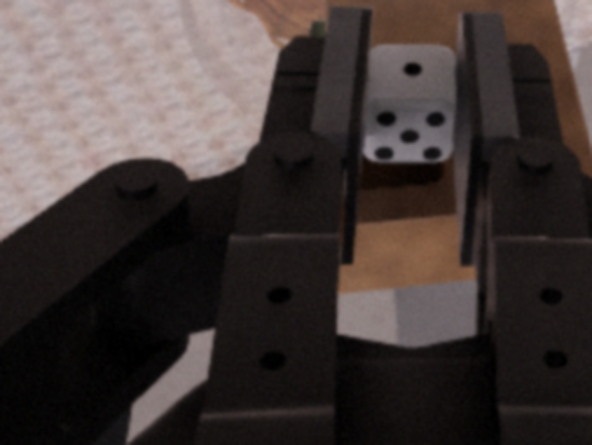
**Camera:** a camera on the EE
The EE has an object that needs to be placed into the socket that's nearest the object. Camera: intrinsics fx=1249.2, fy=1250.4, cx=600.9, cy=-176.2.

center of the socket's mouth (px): [397, 153]
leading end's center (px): [407, 135]
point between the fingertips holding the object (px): [412, 82]
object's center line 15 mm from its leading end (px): [412, 70]
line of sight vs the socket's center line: 47°
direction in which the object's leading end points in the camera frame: [-0.14, 0.84, 0.52]
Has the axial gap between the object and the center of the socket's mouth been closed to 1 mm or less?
no
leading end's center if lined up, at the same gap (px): [396, 123]
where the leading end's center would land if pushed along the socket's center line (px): [408, 165]
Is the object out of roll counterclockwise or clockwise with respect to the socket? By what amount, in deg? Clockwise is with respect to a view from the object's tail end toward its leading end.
clockwise, 3°
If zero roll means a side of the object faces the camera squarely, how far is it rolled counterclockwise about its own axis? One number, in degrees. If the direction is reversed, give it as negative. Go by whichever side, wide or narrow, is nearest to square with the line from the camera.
+3
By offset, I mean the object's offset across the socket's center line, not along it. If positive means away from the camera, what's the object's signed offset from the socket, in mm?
-3 mm
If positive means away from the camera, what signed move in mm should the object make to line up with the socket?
+3 mm
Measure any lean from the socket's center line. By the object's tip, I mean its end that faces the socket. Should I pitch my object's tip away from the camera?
No.
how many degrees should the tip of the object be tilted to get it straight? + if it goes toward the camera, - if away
+4°
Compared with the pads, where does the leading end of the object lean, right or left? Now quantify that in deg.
0°
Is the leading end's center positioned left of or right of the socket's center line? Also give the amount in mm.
right, 2 mm
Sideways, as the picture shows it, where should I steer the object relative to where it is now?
Further left
